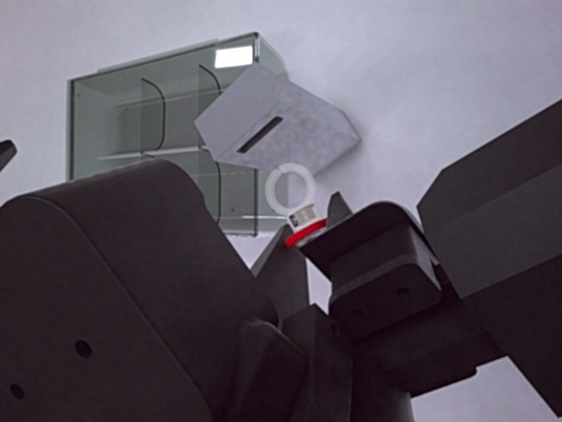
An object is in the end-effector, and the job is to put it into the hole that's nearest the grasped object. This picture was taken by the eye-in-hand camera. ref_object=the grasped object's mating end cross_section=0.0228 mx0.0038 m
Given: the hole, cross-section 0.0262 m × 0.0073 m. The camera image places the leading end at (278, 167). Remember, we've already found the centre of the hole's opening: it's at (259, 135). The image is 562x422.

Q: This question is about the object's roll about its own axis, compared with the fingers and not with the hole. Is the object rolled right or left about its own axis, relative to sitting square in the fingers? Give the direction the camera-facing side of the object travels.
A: right

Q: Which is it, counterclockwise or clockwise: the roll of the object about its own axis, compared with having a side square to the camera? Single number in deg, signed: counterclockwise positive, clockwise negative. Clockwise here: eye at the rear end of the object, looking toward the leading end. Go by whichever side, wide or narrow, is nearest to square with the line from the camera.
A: 18

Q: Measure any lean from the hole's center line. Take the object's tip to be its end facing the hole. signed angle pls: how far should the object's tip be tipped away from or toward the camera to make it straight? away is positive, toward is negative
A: +5°

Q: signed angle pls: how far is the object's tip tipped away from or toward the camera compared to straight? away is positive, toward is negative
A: -5°

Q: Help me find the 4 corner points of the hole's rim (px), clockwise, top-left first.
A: (235, 152), (276, 115), (284, 118), (244, 154)

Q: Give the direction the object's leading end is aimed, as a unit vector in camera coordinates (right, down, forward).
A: [-0.47, -0.86, 0.20]

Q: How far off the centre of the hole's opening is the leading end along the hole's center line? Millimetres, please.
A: 18.0 mm

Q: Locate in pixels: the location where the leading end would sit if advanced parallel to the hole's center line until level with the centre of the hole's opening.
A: (259, 135)
